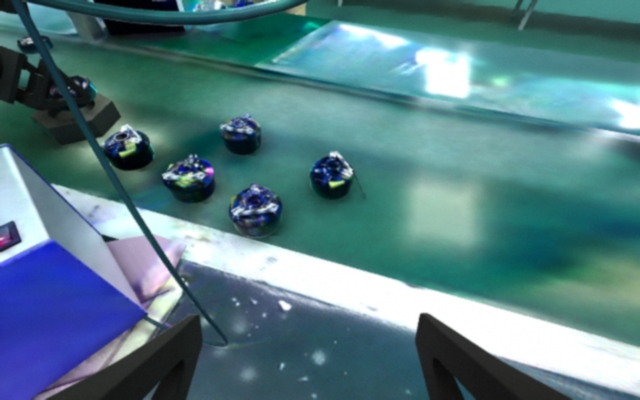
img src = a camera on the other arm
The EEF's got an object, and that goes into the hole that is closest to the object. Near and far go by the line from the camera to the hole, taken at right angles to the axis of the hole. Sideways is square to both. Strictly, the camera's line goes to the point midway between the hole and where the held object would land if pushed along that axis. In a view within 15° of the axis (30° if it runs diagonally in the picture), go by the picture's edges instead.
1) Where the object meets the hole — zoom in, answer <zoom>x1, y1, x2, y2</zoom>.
<zoom>30, 60, 140, 170</zoom>
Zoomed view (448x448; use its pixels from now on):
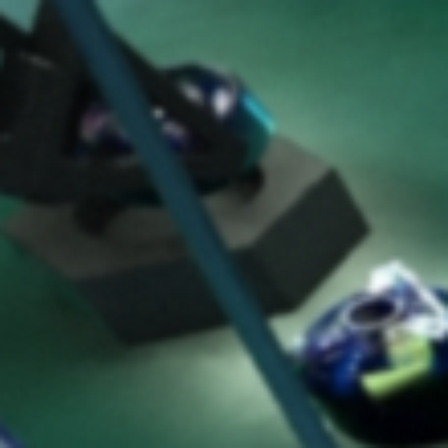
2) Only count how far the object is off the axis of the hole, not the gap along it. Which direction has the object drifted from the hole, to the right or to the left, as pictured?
It has drifted to the right.
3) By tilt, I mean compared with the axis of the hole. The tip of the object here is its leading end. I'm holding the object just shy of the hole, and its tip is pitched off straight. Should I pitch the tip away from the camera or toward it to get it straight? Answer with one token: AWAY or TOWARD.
TOWARD
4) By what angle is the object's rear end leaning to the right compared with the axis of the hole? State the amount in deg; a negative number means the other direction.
-11
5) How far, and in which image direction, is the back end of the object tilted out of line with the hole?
11° to the left
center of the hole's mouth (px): (171, 195)
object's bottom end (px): (192, 154)
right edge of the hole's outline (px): (261, 167)
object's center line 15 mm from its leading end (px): (162, 123)
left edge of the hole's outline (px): (75, 225)
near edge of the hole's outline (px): (195, 230)
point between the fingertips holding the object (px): (185, 141)
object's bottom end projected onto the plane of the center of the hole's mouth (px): (217, 189)
